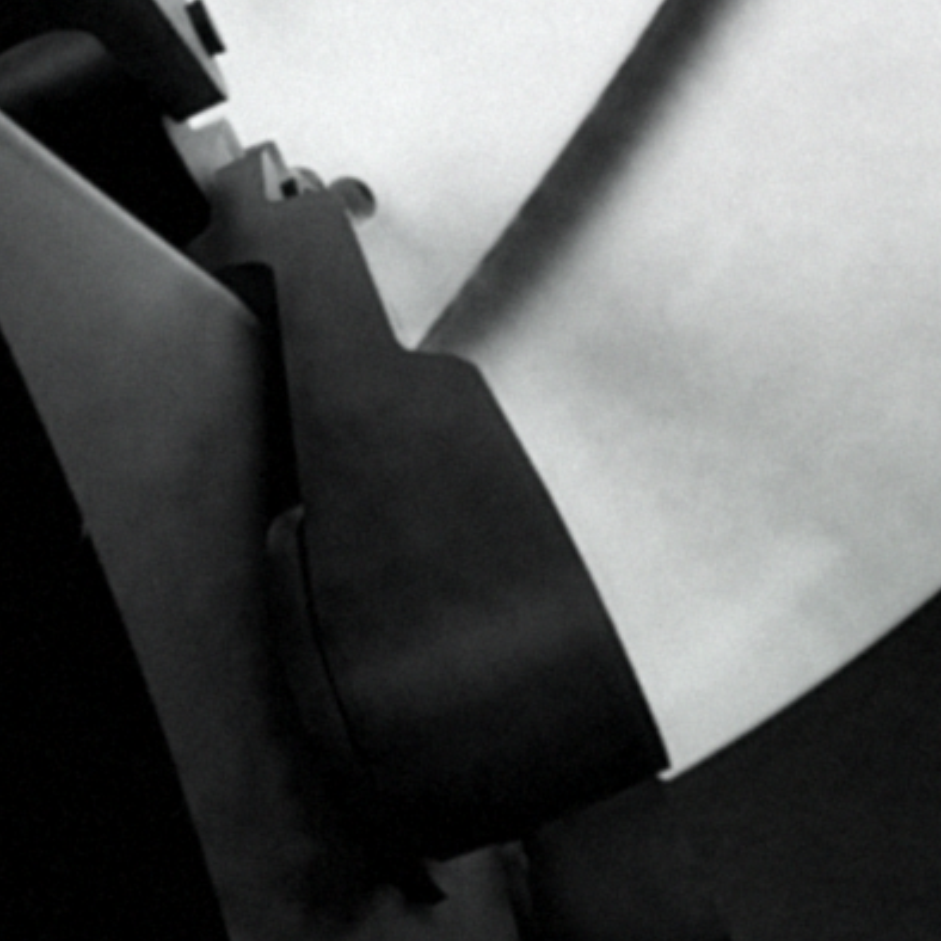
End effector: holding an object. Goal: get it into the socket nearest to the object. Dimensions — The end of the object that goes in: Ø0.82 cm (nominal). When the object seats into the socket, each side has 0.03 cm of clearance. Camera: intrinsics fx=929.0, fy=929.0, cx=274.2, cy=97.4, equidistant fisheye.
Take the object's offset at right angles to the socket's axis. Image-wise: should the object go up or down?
Down
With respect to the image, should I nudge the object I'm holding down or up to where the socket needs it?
down
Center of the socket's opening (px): (349, 203)
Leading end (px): (301, 189)
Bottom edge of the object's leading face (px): (302, 213)
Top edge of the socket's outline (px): (350, 177)
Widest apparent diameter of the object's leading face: 53 px
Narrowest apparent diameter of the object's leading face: 47 px
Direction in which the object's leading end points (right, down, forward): [0.30, -0.27, 0.92]
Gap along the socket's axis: 0.7 cm
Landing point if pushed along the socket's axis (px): (319, 177)
